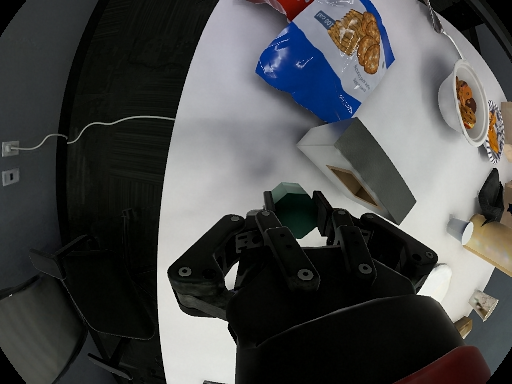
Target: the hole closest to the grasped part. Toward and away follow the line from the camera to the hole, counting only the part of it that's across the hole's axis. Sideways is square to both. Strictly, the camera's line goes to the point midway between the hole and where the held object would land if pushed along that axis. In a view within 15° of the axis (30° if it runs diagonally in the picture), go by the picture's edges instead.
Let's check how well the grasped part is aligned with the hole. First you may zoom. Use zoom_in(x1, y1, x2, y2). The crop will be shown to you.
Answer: zoom_in(240, 70, 430, 260)
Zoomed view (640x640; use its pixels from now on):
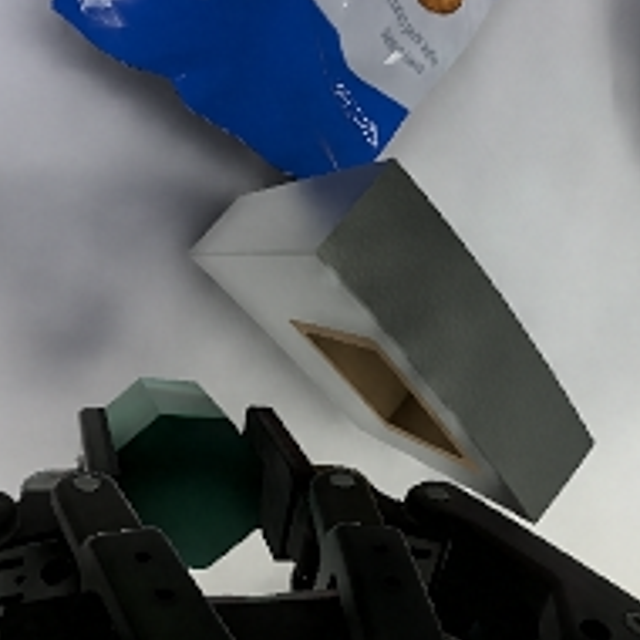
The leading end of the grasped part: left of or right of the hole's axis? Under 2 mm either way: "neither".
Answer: left
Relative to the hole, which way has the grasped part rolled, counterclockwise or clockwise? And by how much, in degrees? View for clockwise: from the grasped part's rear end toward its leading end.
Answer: 1° counterclockwise
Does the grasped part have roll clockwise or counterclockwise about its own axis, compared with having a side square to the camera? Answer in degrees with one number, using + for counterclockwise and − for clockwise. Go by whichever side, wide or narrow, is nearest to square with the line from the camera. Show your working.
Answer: Across its leading end, its midline runs from (207, 393) to (250, 446)
Square to the camera, that would run from (205, 391) to (252, 448)
So it's rolled about 21° clockwise
Answer: -21
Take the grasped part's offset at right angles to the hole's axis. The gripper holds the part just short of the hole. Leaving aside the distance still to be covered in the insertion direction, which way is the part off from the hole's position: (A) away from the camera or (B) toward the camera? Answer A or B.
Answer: B
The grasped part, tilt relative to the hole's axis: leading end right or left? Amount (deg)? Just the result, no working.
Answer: 8° right
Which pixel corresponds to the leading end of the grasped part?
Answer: (229, 420)
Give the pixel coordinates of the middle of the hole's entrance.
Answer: (381, 391)
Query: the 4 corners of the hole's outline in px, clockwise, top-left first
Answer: (302, 330), (376, 350), (466, 461), (385, 422)
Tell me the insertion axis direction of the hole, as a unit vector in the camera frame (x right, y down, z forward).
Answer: [0.66, -0.74, -0.12]
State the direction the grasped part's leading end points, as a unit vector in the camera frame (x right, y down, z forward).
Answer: [0.75, -0.64, -0.17]
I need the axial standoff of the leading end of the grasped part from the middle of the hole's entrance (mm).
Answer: 36.0
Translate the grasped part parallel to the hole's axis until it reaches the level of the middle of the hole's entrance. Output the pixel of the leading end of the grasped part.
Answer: (323, 313)
